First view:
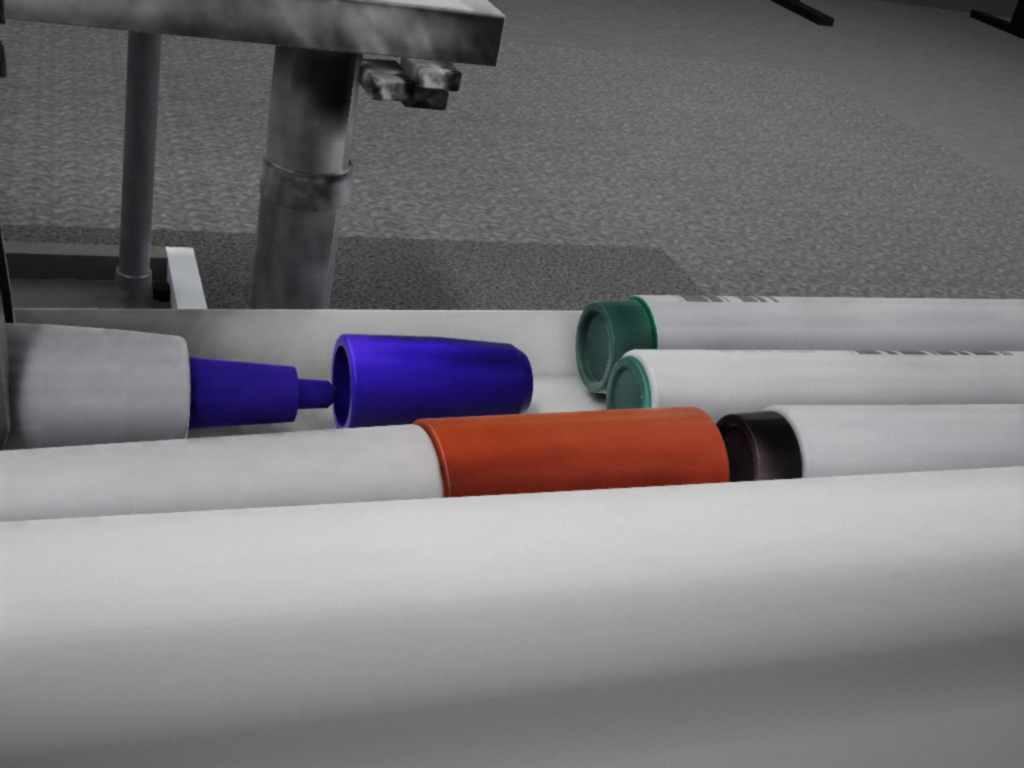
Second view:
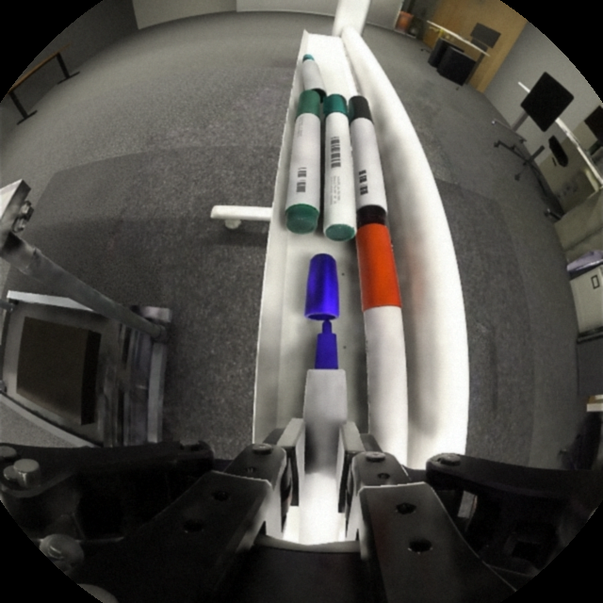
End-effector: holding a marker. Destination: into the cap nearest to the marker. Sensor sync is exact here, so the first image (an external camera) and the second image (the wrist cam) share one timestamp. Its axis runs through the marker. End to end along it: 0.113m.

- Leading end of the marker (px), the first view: (341, 394)
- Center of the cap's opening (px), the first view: (341, 386)
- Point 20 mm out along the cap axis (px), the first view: (200, 388)
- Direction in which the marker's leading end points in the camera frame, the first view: [0.93, 0.01, 0.38]
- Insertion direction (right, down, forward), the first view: [0.93, -0.02, 0.35]
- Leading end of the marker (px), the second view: (327, 318)
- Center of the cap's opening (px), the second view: (321, 317)
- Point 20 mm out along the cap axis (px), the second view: (320, 364)
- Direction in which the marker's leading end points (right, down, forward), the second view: [0.03, -0.95, 0.32]
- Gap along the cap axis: 0.5 mm
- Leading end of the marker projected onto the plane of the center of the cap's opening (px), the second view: (327, 317)
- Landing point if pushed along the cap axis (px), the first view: (344, 394)
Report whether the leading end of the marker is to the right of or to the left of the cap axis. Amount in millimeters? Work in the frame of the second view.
Right, 2.3 mm
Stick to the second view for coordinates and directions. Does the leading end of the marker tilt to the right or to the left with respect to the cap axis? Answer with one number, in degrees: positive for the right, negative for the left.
-0.8
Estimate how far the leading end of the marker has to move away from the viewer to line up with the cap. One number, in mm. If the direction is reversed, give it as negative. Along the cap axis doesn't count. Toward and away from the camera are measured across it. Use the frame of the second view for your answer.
-0.4
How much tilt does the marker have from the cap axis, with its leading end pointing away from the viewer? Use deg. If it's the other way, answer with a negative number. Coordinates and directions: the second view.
2.0
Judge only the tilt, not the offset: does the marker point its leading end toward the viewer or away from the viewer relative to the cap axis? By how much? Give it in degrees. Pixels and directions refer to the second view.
Away, 2.0°
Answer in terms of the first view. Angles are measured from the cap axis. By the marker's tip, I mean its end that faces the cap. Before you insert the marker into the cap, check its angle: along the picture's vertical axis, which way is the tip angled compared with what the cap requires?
Down
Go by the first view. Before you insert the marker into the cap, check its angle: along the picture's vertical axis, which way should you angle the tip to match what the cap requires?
Up
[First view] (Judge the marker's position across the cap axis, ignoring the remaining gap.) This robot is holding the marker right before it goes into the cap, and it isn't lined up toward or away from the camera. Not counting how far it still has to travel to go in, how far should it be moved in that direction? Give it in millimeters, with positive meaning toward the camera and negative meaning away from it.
-2.0 mm
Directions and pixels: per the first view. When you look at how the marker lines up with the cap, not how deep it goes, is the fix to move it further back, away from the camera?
Yes
